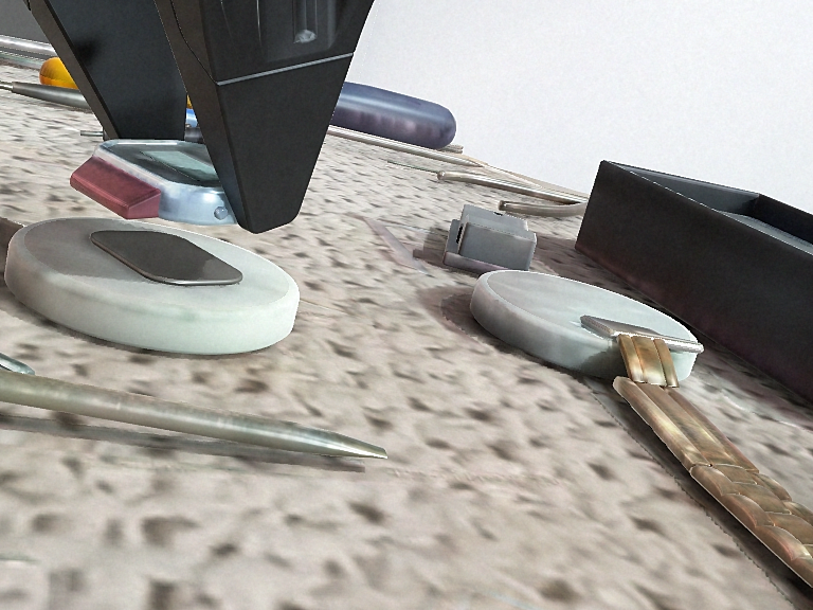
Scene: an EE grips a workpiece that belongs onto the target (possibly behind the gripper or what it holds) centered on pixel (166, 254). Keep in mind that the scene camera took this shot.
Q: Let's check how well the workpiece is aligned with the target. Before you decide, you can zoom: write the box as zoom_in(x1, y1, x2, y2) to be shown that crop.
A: zoom_in(0, 100, 390, 490)
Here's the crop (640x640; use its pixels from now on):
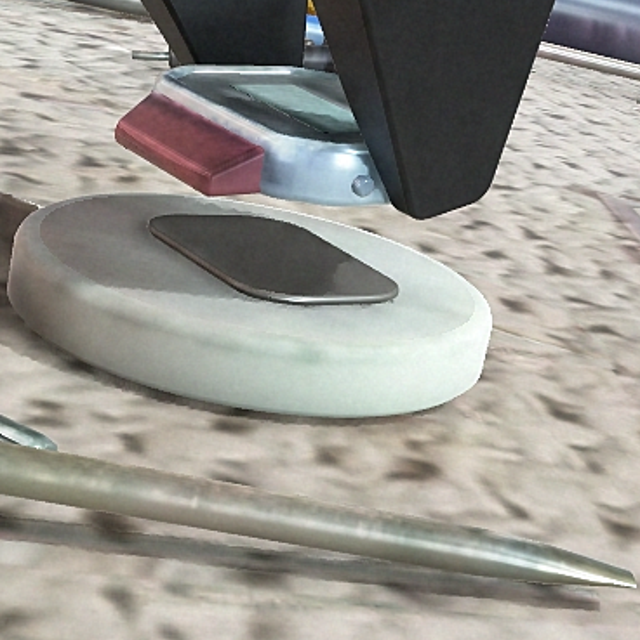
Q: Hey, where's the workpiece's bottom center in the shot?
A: (305, 164)
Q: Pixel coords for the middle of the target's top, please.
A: (274, 253)
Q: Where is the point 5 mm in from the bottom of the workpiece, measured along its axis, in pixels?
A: (310, 123)
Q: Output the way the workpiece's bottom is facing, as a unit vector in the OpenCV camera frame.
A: [-0.19, 0.93, 0.33]
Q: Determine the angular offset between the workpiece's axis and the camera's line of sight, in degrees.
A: 75
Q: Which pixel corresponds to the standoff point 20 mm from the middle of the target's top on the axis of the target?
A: (305, 93)
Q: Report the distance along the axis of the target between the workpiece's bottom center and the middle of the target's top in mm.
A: 12 mm
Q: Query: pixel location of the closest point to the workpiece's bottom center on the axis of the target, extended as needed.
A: (293, 155)
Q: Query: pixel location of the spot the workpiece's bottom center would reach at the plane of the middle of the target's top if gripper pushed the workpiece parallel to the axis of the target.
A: (285, 262)
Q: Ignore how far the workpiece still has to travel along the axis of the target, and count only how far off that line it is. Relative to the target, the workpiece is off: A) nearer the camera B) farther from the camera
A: A
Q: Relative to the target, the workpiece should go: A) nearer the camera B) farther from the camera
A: B
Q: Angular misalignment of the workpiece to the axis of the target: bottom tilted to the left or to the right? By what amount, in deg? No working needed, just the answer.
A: 4° right
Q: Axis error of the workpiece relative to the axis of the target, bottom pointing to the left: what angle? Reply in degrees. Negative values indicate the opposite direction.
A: -4
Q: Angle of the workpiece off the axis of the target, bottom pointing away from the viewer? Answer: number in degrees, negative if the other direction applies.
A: 2
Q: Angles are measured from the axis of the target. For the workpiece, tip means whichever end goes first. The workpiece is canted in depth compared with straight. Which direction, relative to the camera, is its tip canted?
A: Away from the camera
